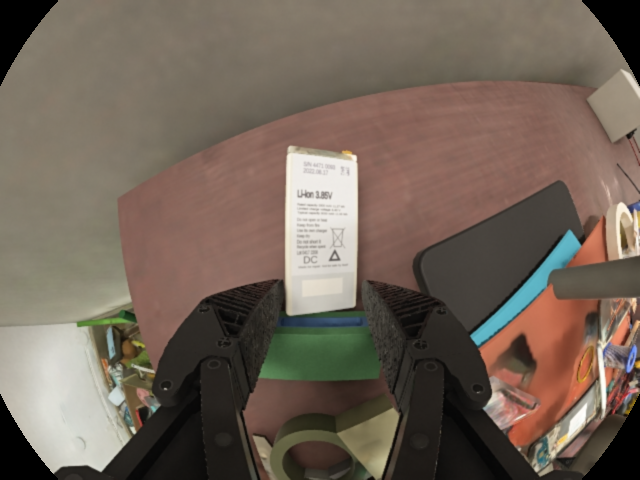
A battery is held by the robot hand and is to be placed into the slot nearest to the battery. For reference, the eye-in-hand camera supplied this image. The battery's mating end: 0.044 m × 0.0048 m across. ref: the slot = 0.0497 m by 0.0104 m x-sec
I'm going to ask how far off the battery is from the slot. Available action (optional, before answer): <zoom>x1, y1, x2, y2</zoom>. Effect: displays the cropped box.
<zoom>170, 70, 500, 400</zoom>
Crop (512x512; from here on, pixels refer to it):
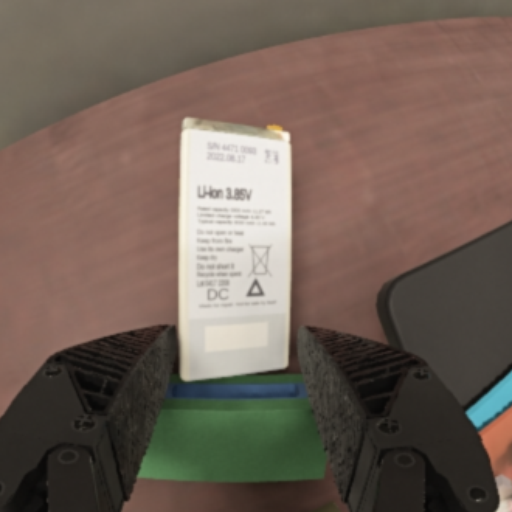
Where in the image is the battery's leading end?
(236, 374)
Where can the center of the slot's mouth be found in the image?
(235, 391)
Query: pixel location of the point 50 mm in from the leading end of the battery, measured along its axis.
(238, 241)
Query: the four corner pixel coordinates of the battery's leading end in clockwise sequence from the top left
(179, 378), (283, 366), (289, 369), (182, 383)
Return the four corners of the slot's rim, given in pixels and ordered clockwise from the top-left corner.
(174, 383), (297, 383), (300, 397), (169, 397)
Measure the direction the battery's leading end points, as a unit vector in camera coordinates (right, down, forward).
[-0.01, 1.00, 0.04]
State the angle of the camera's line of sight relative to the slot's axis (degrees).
59.4°
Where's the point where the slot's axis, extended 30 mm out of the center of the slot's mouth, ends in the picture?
(234, 319)
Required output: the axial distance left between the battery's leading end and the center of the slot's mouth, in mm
8 mm
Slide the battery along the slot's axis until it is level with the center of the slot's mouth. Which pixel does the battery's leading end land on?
(236, 391)
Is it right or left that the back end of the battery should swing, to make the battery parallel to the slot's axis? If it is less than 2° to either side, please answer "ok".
ok
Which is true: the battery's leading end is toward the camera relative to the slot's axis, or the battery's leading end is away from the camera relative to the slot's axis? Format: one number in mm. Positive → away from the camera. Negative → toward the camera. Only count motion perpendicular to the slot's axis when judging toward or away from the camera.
0
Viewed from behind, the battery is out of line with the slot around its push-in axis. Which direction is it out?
Counterclockwise
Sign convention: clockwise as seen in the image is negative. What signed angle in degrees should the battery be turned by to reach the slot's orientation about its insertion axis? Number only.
-23.7
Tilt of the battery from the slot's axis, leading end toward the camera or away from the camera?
toward
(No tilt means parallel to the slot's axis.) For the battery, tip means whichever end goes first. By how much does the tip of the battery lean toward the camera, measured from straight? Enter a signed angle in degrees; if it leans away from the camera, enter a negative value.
9.2°
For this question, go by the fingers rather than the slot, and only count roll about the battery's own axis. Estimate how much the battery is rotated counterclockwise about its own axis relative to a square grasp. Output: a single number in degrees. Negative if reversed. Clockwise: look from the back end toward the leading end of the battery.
+23.4
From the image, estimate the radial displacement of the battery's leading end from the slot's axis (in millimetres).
1 mm
